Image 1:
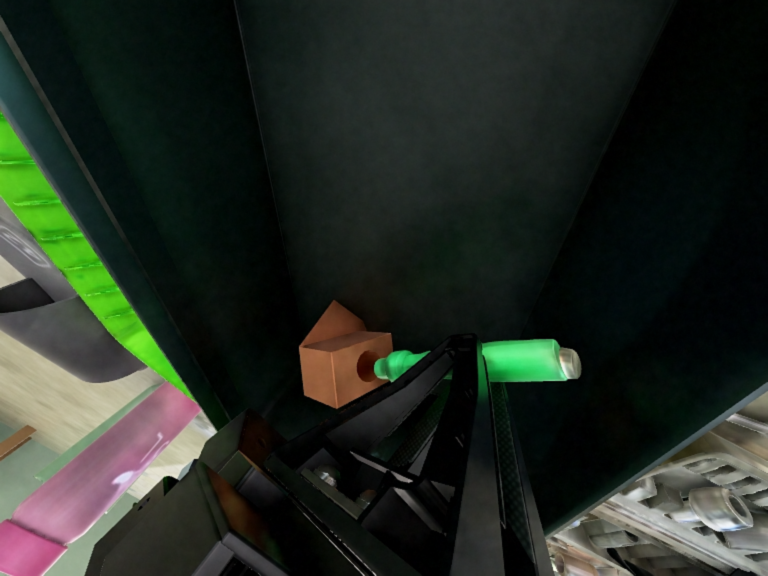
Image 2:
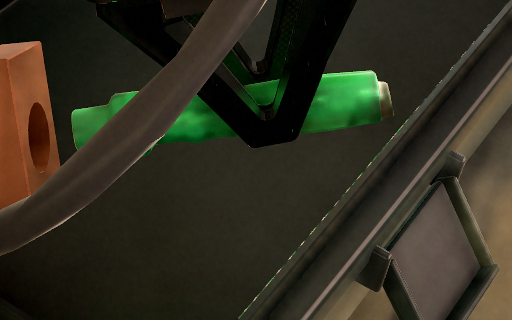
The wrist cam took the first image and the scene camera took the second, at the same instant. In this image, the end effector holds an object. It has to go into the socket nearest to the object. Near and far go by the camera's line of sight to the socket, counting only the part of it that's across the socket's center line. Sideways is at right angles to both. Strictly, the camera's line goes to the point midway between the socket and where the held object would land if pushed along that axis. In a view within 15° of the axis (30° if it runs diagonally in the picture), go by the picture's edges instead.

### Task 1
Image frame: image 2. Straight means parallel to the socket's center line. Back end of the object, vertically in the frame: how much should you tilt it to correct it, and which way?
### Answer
2°, down
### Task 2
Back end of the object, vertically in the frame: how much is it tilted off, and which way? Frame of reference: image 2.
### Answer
2°, up
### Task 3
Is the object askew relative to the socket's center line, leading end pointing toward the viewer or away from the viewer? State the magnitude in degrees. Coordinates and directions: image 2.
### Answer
10° toward
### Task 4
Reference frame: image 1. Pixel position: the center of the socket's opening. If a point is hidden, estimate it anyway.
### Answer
[369, 365]
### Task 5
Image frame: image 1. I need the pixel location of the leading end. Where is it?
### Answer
[381, 368]
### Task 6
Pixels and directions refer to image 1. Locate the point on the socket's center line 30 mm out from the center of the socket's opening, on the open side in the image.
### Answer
[408, 373]
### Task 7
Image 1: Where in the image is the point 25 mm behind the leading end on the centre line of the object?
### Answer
[415, 367]
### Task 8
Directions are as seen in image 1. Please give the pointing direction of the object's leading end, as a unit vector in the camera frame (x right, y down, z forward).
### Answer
[-0.70, 0.25, 0.67]
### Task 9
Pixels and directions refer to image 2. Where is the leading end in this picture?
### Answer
[74, 131]
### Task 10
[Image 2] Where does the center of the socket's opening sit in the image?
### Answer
[39, 137]
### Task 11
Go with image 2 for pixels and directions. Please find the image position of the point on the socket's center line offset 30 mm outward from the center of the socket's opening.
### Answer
[139, 129]
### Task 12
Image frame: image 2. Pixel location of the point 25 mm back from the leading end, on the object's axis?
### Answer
[160, 120]
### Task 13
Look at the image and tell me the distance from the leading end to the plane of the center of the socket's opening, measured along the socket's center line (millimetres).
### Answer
10.8
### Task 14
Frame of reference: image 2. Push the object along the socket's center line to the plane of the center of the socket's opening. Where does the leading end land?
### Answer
[38, 134]
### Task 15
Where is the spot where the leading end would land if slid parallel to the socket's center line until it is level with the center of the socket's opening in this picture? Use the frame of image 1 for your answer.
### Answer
[368, 366]
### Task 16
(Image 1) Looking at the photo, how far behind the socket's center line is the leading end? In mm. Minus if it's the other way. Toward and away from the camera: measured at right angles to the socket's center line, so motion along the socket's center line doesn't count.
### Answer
-0.9
